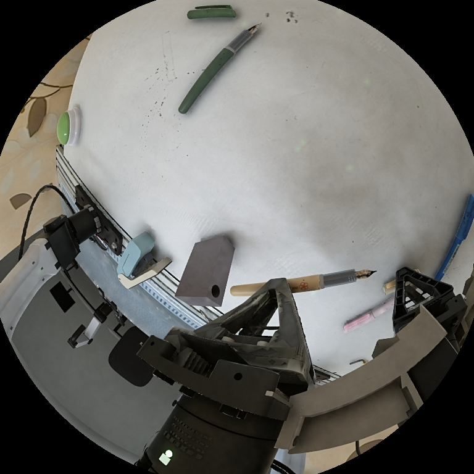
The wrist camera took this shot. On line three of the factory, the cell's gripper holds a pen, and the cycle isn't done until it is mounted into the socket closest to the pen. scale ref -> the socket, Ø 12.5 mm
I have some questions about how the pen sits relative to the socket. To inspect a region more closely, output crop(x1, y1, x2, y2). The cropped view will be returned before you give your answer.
crop(180, 240, 280, 340)
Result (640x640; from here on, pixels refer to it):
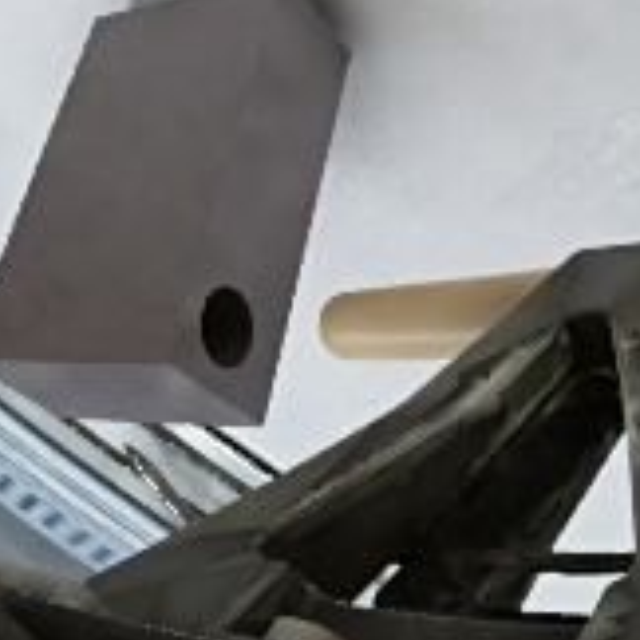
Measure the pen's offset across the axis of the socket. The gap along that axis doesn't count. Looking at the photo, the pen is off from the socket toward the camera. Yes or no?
No
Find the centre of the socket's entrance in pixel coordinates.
(227, 327)
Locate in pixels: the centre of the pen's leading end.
(326, 327)
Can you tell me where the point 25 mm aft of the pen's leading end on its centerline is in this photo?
(479, 317)
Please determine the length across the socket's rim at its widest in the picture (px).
83 px
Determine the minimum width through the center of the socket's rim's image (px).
52 px
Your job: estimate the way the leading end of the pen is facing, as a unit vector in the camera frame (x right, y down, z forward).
[-0.85, 0.21, 0.48]
